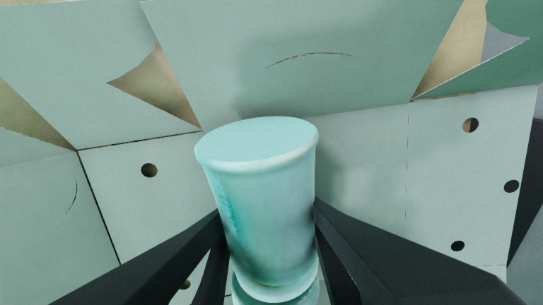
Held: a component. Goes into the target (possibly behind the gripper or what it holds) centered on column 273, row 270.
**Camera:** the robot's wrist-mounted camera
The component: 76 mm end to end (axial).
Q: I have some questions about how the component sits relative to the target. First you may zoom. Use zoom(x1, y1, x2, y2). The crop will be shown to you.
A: zoom(130, 65, 370, 305)
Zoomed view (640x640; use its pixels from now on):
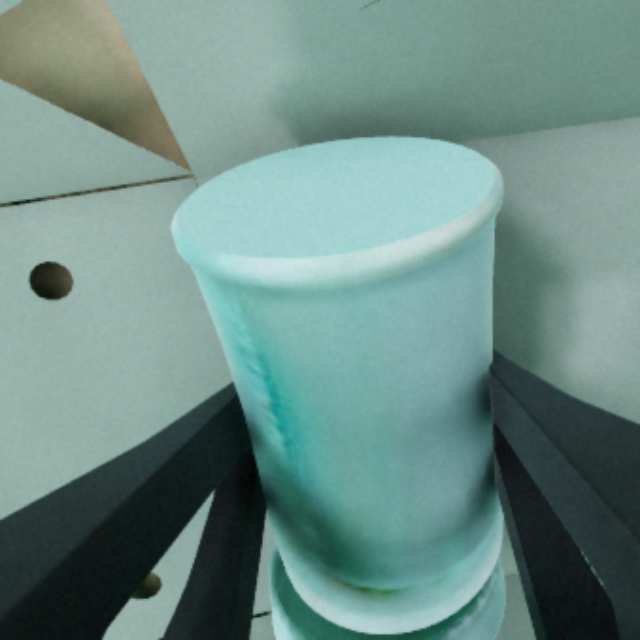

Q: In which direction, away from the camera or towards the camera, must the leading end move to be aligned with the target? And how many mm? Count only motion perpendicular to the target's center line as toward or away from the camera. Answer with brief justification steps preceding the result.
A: Leading end at (390, 516), target at (382, 547)
Gap along the axis ≈ 10.3 mm
Pushed straight in, it lands at (396, 555)
Its miss has a component of 11.2 px towards the camera
Scale that way ≈ 3.61 px/mm
Offset = 11.2 / 3.61 = 3.1 mm
Answer: 3.1 mm away

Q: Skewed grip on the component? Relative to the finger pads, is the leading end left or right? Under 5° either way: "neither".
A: neither

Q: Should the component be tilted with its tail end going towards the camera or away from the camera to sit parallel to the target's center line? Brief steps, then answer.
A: If it were straight, the component would be seen about 49° from end-on
It's seen about 38° from end-on
Its tail end leans 49 - 38 = 11° towards the camera, so its leading end points away from the camera
Answer: away
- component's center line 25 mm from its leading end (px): (376, 429)
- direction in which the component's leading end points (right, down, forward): [0.12, 0.89, 0.43]
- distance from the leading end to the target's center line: 4.2 mm
